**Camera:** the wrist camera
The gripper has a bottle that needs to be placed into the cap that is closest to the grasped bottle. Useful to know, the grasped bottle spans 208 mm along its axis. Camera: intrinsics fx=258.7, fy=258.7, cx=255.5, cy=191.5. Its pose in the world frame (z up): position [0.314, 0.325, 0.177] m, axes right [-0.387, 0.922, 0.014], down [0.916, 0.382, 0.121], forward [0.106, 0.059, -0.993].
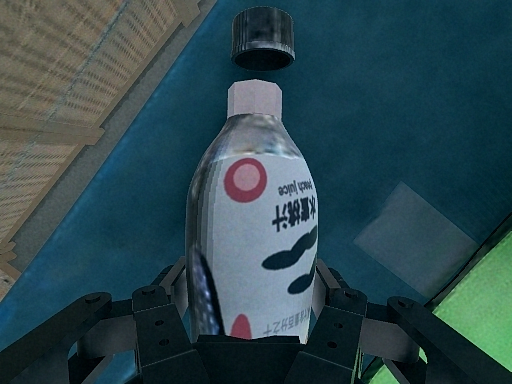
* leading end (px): (255, 90)
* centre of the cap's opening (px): (262, 61)
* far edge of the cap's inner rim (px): (262, 70)
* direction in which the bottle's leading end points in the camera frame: [0.02, -1.00, -0.03]
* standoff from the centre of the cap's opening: 16 mm
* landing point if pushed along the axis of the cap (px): (255, 58)
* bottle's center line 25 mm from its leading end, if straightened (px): (254, 139)
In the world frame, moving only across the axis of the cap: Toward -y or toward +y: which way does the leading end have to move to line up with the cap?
+y
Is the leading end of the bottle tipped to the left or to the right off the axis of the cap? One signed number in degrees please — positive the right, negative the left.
1
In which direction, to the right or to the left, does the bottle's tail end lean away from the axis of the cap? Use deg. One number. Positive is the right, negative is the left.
-1
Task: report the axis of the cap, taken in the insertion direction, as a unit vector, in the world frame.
[-0.93, -0.38, 0.00]
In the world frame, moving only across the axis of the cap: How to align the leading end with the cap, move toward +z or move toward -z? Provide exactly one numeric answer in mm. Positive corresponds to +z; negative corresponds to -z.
-4
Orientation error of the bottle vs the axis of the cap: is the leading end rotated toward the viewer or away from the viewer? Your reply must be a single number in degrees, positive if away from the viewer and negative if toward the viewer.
5
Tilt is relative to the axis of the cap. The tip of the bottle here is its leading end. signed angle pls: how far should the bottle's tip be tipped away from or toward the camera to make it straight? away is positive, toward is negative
-5°
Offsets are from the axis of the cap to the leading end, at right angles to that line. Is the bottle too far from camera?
No
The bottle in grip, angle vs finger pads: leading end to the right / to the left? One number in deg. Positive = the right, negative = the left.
0
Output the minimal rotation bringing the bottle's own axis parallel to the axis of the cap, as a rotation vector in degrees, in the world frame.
[-2, 5, 1]
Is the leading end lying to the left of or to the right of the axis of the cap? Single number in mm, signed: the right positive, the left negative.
-4
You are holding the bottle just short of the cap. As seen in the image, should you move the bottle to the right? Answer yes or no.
Yes
